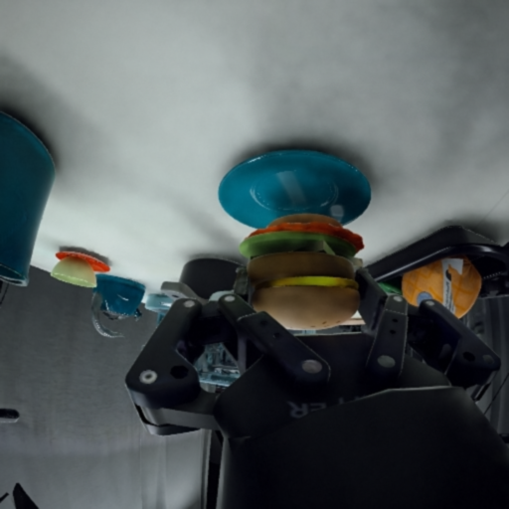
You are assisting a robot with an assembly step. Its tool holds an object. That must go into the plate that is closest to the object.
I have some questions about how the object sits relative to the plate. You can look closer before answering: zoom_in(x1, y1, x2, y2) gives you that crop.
zoom_in(150, 120, 460, 430)
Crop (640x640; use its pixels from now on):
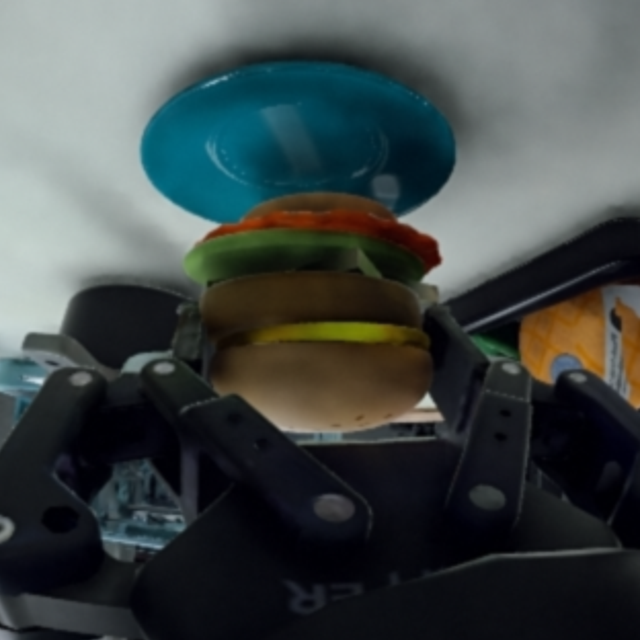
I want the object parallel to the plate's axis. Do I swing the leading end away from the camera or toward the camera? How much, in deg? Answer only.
away, 4.3 deg
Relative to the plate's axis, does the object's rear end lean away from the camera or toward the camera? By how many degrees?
away, 4.3 deg
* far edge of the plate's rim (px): (300, 233)
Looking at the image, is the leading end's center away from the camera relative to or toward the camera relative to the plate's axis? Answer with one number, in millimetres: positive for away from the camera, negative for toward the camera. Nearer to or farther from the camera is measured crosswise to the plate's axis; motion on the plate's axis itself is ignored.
11.8
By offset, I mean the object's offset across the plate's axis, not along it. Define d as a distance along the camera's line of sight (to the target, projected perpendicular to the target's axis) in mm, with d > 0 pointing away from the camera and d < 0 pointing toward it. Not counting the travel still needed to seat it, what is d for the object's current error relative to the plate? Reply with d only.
11.8
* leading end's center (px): (318, 220)
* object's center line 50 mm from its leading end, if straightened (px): (318, 375)
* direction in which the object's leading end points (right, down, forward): [0.04, -0.96, 0.26]
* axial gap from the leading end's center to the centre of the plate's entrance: 11.5 mm
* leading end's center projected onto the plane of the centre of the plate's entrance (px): (318, 189)
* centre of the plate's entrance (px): (297, 172)
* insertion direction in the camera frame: [0.06, -0.94, 0.33]
